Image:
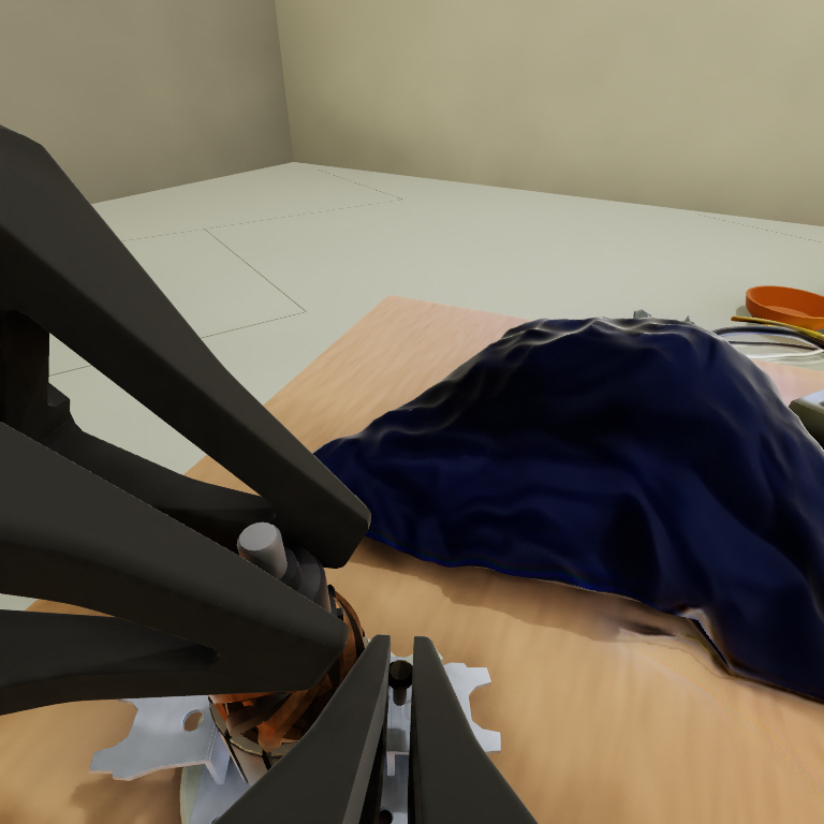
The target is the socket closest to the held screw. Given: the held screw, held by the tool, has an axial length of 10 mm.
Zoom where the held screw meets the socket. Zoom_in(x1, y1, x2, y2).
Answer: zoom_in(340, 650, 450, 760)
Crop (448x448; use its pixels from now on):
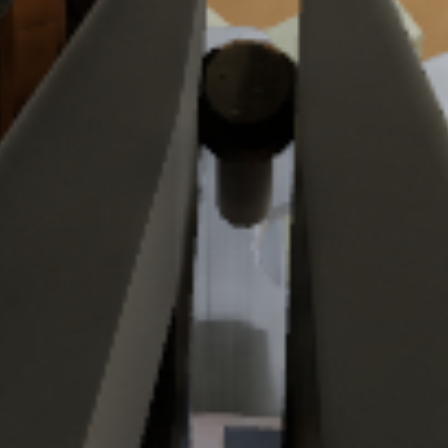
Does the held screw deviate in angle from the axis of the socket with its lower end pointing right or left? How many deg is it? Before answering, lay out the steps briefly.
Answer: Lower end at (244, 205)
10 mm back along its center line: (246, 80)
If it were straight, that would be at (243, 101)
The difference has a component of 3.4 px right
At about 21.71 px/mm, that's 3.4 / 21.71 = 0.2 mm
Its top leans asin(0.2 / 10) = 1° that way, so its lower end points left
Final answer: 1 degree left
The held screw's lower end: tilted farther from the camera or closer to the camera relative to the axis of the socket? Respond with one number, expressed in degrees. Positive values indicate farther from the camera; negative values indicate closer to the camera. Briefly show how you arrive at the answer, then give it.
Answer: If it were straight, the held screw would be seen about 24° from end-on
It's seen about 30° from end-on
Its top leans 30 - 24 = 6° farther from the camera, so its lower end points closer to the camera
Final answer: -6
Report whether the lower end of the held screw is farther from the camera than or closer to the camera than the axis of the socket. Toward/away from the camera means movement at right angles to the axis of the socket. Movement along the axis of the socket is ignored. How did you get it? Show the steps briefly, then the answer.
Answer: Lower end at (244, 205), socket at (297, 244)
Gap along the axis ≈ 7.7 mm
Pushed straight in, it lands at (245, 277)
Its miss has a component of 32.5 px closer to the camera
Scale that way ≈ 21.03 px/mm
Offset = 32.5 / 21.03 = 1.5 mm
Final answer: closer
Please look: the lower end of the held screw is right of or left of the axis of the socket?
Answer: left
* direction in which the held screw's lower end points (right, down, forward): [-0.02, 0.87, 0.50]
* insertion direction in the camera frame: [-0.01, 0.81, 0.58]
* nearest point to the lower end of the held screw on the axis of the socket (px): (298, 172)
